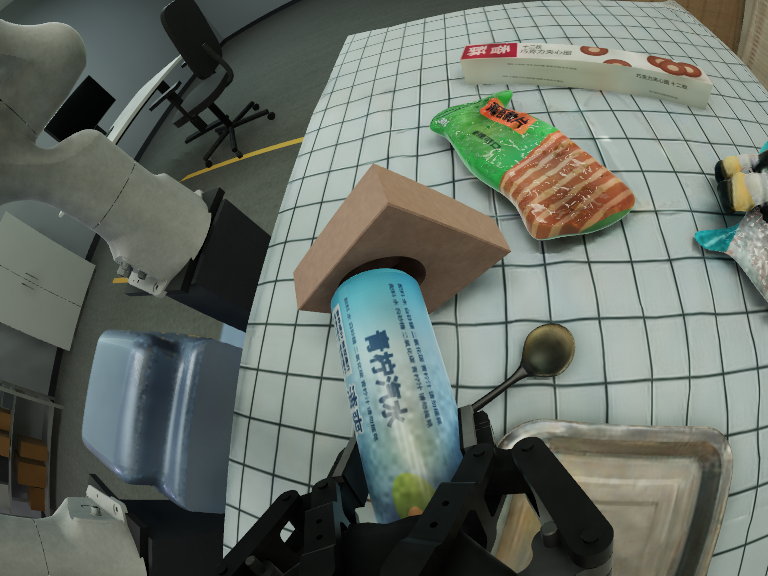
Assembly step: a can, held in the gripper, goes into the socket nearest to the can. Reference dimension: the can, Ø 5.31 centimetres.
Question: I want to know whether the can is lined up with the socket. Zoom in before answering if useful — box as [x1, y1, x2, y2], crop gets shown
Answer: [180, 170, 540, 530]
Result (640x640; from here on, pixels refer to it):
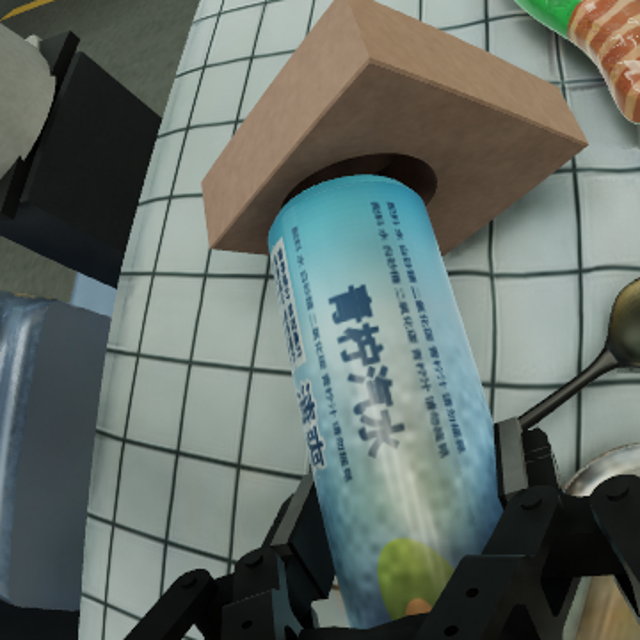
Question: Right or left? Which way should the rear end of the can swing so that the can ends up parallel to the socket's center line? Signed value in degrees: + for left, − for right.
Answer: -1
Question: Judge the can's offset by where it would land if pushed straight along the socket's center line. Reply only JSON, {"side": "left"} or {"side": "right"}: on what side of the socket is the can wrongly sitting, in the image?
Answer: {"side": "left"}
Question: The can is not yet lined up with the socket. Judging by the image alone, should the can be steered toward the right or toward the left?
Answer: Toward the right
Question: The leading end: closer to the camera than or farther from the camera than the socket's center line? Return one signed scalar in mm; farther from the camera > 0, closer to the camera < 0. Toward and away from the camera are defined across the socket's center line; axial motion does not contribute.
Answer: 0.1
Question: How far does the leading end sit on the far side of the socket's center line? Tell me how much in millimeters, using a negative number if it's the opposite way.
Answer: 0.1
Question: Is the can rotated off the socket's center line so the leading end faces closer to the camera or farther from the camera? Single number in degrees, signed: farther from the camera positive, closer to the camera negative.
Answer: 0
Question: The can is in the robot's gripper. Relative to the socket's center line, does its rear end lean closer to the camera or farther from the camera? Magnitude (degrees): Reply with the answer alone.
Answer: 0°
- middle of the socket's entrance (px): (359, 203)
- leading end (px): (344, 215)
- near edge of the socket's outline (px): (348, 158)
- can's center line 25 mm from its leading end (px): (360, 282)
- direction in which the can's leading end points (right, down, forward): [-0.23, -0.84, 0.49]
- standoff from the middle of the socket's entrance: 2.7 mm
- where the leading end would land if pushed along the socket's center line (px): (342, 208)
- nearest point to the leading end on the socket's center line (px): (361, 210)
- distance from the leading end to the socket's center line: 6.1 mm
